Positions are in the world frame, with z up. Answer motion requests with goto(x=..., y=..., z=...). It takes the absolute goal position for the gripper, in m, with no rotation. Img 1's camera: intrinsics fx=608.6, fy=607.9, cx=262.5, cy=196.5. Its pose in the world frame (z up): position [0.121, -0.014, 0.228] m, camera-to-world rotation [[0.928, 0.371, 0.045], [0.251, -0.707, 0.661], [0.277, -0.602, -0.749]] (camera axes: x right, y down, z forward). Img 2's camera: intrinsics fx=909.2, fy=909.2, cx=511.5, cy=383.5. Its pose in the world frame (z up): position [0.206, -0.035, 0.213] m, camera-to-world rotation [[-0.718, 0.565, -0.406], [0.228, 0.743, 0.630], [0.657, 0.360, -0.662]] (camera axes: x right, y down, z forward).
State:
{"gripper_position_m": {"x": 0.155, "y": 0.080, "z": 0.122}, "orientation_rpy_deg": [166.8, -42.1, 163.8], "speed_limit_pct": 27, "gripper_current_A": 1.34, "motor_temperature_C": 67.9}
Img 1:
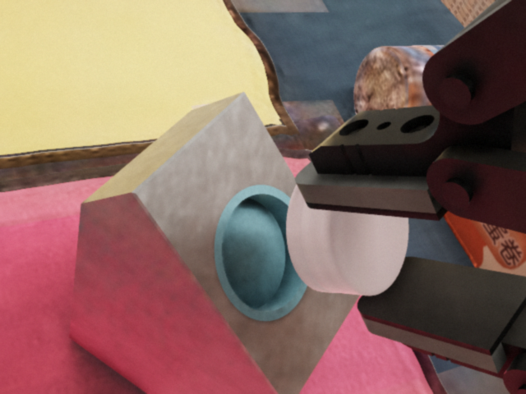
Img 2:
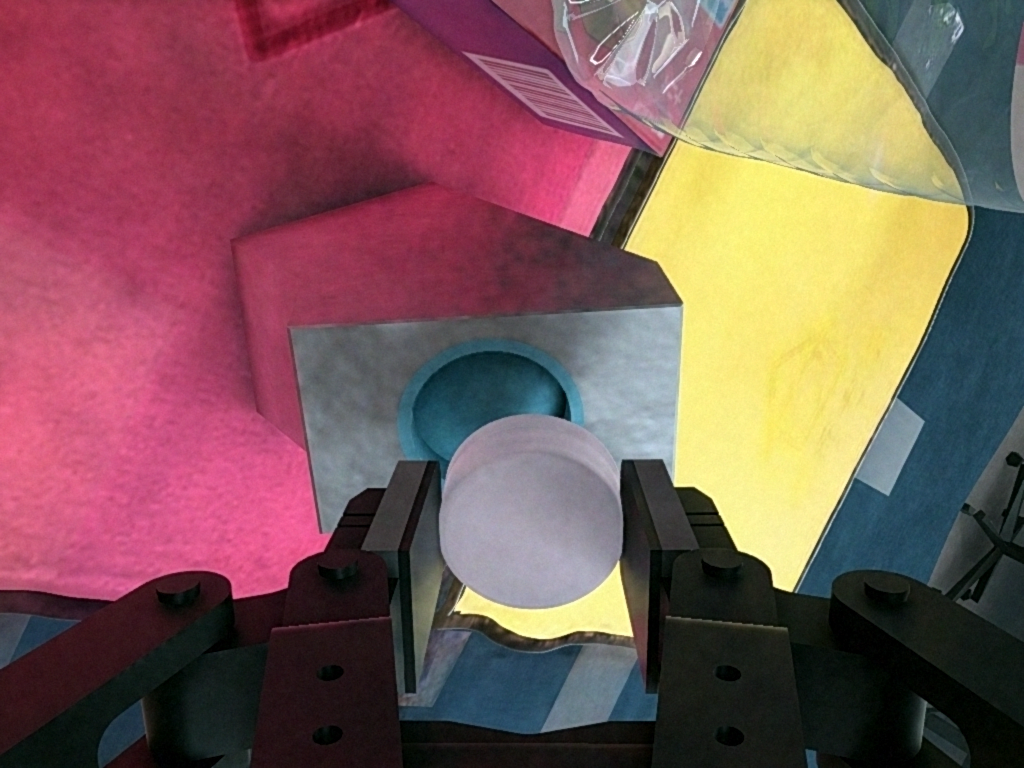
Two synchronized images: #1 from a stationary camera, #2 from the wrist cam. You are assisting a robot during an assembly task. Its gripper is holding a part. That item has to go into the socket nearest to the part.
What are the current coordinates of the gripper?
{"x": 0.155, "y": 0.080, "z": 0.122}

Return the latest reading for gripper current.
1.34 A

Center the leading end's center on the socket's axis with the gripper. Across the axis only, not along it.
goto(x=0.160, y=0.079, z=0.118)
